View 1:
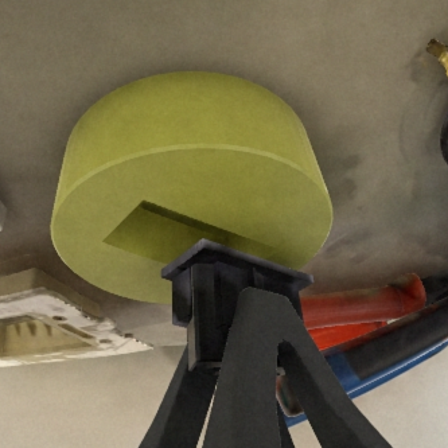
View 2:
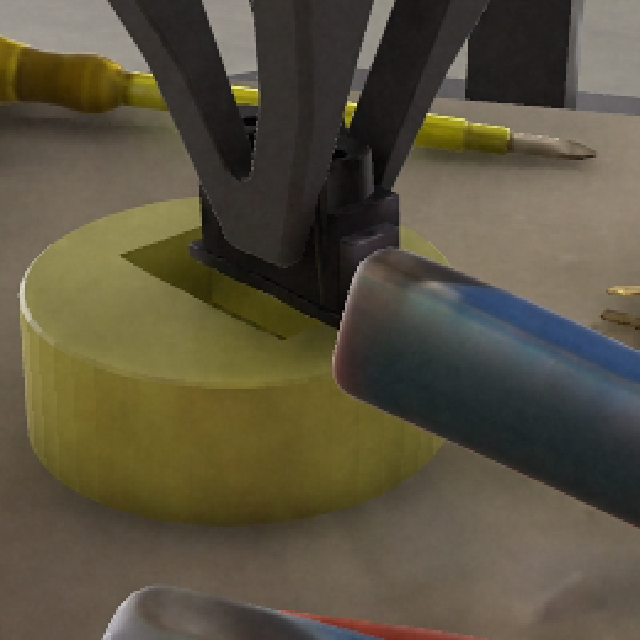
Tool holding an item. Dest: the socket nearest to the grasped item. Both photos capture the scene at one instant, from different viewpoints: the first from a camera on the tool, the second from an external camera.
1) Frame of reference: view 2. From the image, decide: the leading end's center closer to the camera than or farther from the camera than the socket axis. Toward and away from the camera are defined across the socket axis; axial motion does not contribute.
Closer

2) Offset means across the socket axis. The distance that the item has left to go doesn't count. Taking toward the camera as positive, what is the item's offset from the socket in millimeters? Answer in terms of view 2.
10.0 mm

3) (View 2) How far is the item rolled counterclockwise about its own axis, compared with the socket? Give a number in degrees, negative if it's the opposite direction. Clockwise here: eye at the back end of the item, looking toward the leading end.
-1

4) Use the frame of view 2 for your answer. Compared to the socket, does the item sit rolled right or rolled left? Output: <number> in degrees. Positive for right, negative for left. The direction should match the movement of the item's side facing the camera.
-1

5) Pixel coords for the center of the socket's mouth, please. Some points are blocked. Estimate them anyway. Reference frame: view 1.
[193, 247]

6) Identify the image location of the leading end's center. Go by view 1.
[240, 274]

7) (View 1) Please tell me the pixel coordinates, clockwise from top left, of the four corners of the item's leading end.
[159, 269], [203, 236], [313, 274], [267, 300]

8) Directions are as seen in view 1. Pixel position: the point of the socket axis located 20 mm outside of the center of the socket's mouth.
[199, 318]

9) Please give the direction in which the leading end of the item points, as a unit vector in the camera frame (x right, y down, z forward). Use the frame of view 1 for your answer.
[-0.08, -0.68, 0.72]

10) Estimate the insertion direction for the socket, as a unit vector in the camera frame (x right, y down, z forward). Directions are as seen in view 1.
[-0.09, -0.69, 0.72]

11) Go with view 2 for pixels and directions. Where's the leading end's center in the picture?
[306, 278]

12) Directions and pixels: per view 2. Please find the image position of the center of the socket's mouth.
[243, 278]

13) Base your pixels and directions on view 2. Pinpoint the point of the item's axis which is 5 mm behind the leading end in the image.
[306, 251]

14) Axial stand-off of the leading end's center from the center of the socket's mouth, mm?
4.8 mm

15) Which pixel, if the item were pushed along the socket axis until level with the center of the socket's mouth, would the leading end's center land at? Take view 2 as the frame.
[306, 303]

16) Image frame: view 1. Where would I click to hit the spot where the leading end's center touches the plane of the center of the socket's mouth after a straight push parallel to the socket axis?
[238, 259]

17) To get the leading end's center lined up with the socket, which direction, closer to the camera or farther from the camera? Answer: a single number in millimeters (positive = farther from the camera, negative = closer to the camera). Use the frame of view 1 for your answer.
-8.7

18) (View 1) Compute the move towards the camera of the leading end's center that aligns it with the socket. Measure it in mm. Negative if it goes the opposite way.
8.7
